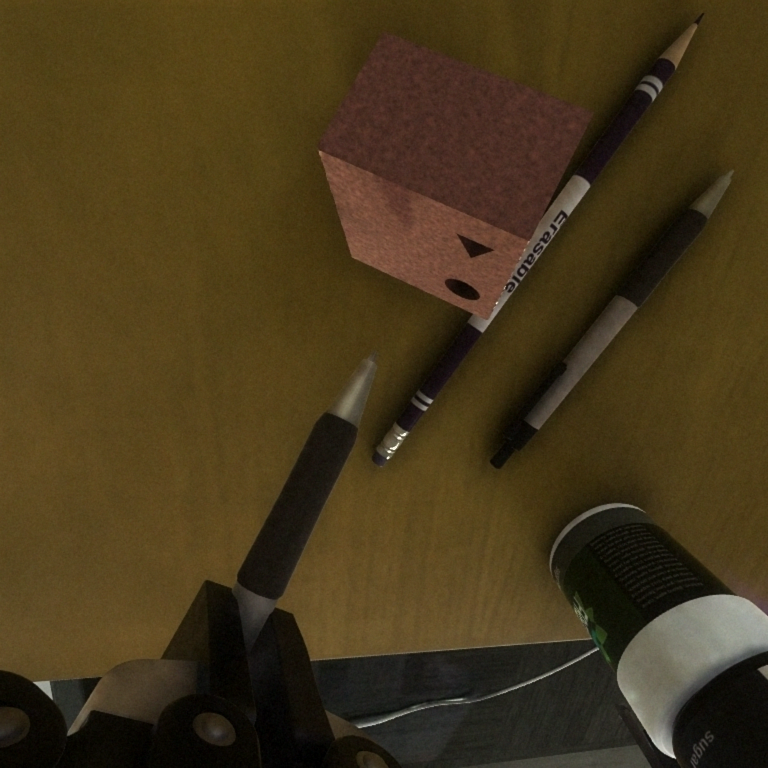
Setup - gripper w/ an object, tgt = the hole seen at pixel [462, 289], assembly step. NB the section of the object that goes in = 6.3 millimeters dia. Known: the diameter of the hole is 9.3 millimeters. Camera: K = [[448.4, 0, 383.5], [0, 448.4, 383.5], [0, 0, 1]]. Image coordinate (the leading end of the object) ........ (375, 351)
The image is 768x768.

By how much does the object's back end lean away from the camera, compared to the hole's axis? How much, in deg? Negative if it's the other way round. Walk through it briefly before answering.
If it were straight, the object would be seen about 80° from end-on
It's seen about 71° from end-on
Its back end leans 80 - 71 = 9° towards the camera, so its leading end points away from the camera
Final answer: -9
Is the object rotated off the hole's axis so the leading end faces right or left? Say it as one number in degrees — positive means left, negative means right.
2
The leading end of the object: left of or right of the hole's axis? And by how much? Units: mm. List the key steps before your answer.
Leading end at (375, 351), hole at (462, 289)
Gap along the axis ≈ 23.4 mm
Pushed straight in, it lands at (420, 267)
Its miss has a component of 47.4 px left
Scale that way ≈ 4.1 px/mm
Offset = 47.4 / 4.1 = 11.6 mm
Final answer: Left, 11.6 mm
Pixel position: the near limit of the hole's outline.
(466, 283)
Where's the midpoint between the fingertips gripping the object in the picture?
(224, 645)
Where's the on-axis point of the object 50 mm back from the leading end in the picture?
(275, 556)
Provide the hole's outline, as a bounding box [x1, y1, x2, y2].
[444, 278, 480, 300]
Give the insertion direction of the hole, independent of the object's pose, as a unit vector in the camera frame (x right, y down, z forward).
[0.46, -0.88, 0.12]
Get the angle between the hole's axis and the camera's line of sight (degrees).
68°
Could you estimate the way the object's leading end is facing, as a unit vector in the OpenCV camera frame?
[0.41, -0.87, 0.27]
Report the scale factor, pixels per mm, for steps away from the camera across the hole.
1.6
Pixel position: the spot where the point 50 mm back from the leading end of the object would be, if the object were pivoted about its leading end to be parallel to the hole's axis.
(272, 545)
